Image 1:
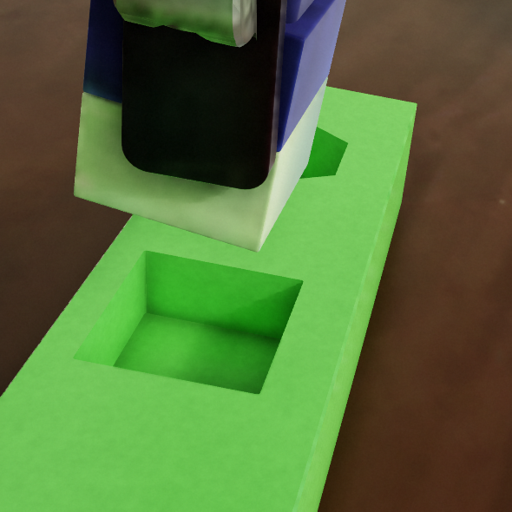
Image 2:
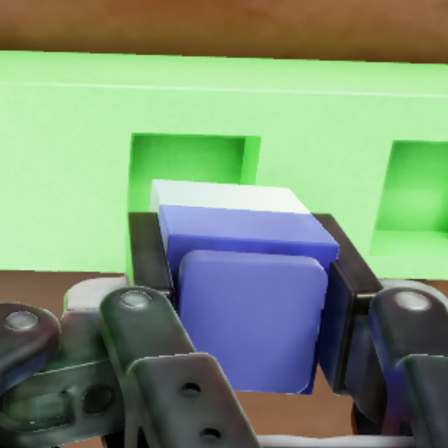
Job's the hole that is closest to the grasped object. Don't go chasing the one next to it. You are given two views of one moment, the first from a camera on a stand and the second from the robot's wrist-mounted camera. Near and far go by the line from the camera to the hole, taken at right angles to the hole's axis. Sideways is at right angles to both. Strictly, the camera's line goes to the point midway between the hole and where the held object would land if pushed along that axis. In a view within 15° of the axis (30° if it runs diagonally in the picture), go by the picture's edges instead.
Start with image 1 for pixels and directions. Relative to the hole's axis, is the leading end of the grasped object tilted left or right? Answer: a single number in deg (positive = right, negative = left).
-6.5
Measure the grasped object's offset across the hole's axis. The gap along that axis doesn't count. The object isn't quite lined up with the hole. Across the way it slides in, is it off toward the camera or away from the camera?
toward
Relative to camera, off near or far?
Near
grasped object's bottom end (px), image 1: (200, 179)
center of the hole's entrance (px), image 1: (197, 316)
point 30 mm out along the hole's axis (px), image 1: (200, 189)
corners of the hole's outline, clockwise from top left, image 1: (144, 250), (303, 280), (259, 394), (72, 358)
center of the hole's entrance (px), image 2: (190, 194)
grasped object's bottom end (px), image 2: (212, 247)
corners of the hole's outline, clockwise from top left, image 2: (131, 132), (261, 136), (245, 252), (124, 250)
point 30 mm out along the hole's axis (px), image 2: (207, 243)
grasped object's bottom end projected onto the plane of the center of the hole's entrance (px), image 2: (193, 194)
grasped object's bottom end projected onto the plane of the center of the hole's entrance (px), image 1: (196, 318)
